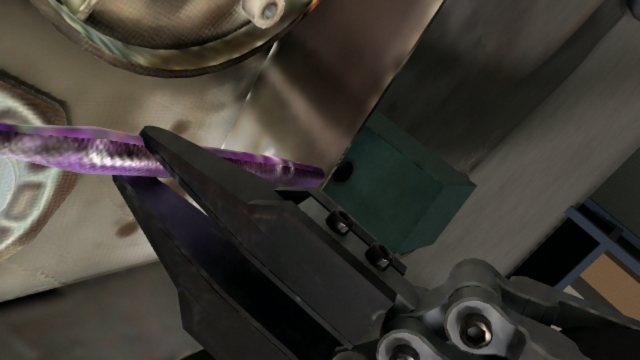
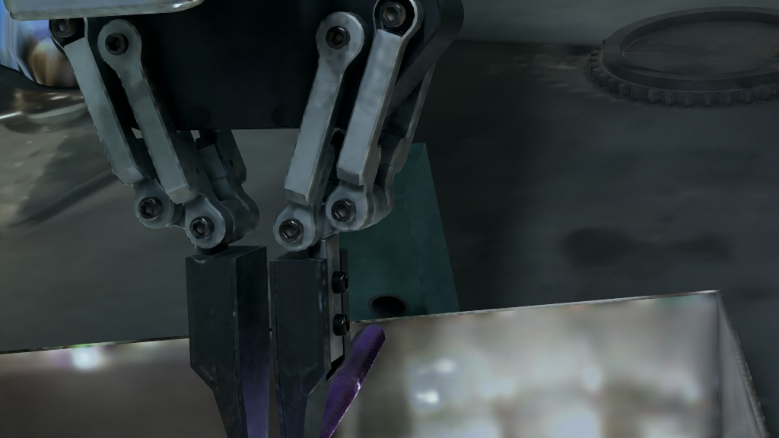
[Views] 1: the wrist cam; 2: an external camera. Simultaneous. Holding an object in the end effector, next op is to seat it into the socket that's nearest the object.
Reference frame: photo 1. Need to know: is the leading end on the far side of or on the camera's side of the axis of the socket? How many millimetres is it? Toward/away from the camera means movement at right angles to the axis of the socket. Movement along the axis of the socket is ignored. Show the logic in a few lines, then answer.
Photo 1: leading end at [321, 178], socket at [342, 172]
Photo 2: leading end at [376, 327], socket at [388, 306]
Let g be the gap along the axis, d the offset away from photo 1's camera, and s the offset downward in photo 1
s ≈ 2.6 mm
In photo 1 it looks 7.3 mm out along the axis: 0.5 g + 0.87 d - 0.01 s = 7.3
In photo 2 it looks -1.1 mm across the axis (right is positive): 0.91 d + 0.42 s = -1.1
Solving: g = 18.8 mm, d = -2.4 mm
So: Camera's side, 2.4 mm
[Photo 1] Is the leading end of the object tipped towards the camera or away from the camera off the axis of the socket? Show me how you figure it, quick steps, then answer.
If it were straight, the object would be seen about 32° from end-on
It's seen about 27° from end-on
Its back end leans 32 - 27 = 5° towards the camera, so its leading end points away from the camera
So: Away
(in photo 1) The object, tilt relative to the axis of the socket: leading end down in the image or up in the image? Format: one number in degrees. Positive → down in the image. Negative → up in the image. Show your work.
Leading end at [321, 178]
50 mm back along its center line: [235, 169]
If it were straight, that would be at [223, 177]
The difference has a component of 8.5 px up in the image
At about 3.73 px/mm, that's 8.5 / 3.73 = 2.3 mm
Its back end leans asin(2.3 / 50) = 3° that way, so its leading end points down in the image
So: 3
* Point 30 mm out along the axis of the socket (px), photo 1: [298, 170]
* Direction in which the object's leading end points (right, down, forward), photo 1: [0.46, 0.05, 0.89]
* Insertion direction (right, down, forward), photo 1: [0.53, 0.01, 0.85]
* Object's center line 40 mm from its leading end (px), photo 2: [333, 397]
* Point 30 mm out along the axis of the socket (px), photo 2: [368, 357]
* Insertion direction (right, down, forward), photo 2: [0.18, -0.43, 0.88]
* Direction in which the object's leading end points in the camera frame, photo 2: [0.27, -0.40, 0.87]
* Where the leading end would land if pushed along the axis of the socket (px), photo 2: [388, 296]
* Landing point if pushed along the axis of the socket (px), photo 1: [348, 179]
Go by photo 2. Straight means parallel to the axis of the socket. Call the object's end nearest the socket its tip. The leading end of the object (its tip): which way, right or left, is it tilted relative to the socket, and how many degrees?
Right, 5°
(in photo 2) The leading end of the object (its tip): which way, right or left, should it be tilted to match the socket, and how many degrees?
Left, 5°
